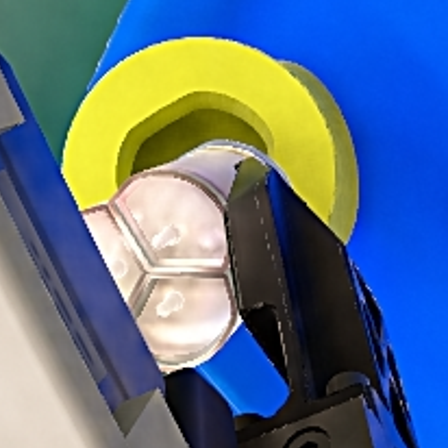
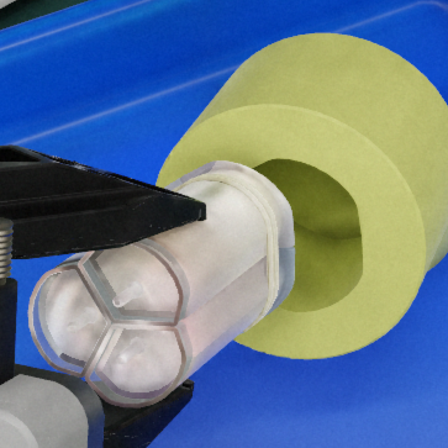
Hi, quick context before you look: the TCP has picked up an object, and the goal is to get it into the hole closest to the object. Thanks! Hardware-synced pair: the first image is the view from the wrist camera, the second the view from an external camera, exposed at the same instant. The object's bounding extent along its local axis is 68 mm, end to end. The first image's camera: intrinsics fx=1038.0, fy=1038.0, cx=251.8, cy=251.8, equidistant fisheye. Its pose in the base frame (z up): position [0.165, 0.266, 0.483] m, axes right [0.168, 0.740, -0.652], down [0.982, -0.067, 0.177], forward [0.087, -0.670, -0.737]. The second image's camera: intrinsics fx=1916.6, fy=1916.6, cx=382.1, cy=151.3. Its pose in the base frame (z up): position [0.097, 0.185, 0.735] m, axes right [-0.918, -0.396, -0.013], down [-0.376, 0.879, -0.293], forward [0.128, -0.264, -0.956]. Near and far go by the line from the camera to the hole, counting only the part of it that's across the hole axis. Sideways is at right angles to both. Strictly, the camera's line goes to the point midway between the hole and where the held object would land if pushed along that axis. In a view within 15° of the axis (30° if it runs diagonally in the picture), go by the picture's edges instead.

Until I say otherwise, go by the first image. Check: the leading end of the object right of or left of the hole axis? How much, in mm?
Right, 4.7 mm

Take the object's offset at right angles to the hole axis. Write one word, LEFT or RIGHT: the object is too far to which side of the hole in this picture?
RIGHT
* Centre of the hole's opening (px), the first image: (199, 173)
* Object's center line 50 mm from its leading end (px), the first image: (166, 259)

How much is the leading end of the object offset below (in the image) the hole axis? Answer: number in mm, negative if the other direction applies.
11.9

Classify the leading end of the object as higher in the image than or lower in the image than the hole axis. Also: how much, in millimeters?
Lower, 11.9 mm
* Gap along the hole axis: 8.5 mm
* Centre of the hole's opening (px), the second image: (286, 236)
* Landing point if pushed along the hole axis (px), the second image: (232, 226)
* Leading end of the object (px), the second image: (221, 243)
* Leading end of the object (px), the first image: (218, 224)
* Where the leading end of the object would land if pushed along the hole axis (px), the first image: (219, 224)

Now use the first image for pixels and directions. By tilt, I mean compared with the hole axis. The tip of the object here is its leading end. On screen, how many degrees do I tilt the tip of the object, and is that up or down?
7°, down

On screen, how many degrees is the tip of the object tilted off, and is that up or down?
7°, up
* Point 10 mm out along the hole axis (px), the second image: (273, 256)

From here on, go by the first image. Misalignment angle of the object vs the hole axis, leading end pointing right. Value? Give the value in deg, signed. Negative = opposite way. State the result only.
10

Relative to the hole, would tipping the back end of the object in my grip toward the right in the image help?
Yes

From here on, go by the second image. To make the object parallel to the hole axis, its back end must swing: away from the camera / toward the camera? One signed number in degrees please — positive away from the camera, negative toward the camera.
10

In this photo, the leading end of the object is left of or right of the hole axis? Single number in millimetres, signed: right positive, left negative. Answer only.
-11.6

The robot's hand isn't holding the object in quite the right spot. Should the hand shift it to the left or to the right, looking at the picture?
It should shift it to the right.
